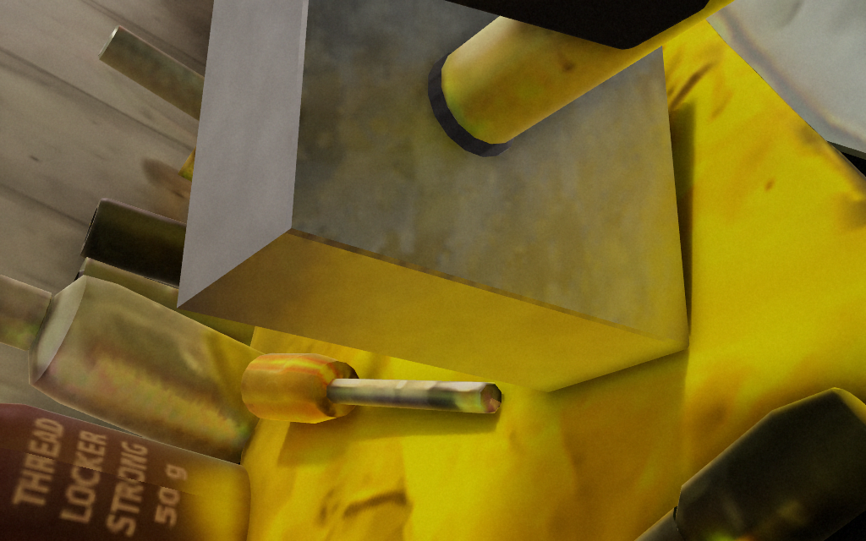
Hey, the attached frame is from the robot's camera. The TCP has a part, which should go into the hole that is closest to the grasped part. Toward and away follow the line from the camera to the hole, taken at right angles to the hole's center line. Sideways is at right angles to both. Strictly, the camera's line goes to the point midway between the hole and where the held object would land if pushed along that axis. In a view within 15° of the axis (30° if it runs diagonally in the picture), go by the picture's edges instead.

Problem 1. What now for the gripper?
It's lined up and straight, so guide it straight in.
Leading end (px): x=479, y=97
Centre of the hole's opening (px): x=473, y=104
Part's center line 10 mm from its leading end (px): x=519, y=70
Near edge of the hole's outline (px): x=440, y=127
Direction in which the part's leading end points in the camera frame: [-0.60, 0.31, 0.74]
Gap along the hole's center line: 1.9 mm
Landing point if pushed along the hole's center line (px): x=472, y=102
